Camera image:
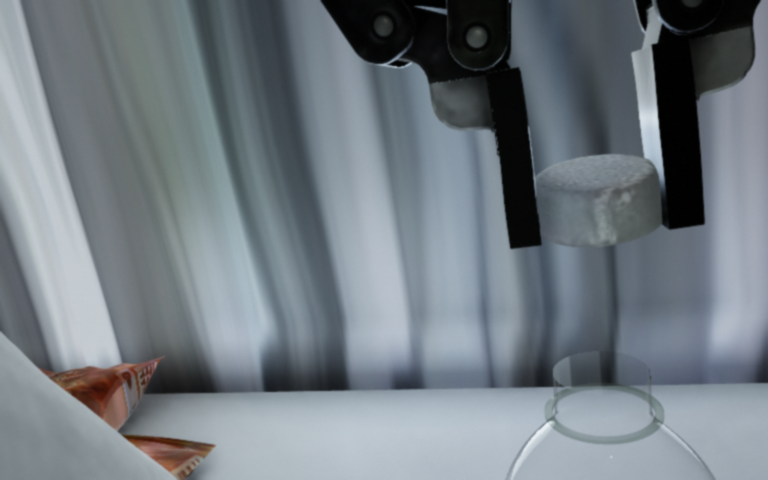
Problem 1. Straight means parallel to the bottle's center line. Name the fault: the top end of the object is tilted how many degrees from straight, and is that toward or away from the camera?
7 degrees toward the camera

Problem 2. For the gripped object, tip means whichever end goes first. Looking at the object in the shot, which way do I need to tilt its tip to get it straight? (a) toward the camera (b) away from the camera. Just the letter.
a

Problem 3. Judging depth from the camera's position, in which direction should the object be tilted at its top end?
Away from the camera's position

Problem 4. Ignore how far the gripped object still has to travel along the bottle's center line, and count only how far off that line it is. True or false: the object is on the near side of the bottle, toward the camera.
False

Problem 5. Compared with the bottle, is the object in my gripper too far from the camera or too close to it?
It's too far from the camera.

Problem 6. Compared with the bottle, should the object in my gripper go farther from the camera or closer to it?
It should go closer to the camera.

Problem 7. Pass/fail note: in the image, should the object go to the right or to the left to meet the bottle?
To the left

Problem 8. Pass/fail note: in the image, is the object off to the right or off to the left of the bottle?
Off to the right

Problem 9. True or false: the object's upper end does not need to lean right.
false

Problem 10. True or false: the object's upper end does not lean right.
true

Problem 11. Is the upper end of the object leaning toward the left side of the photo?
Yes
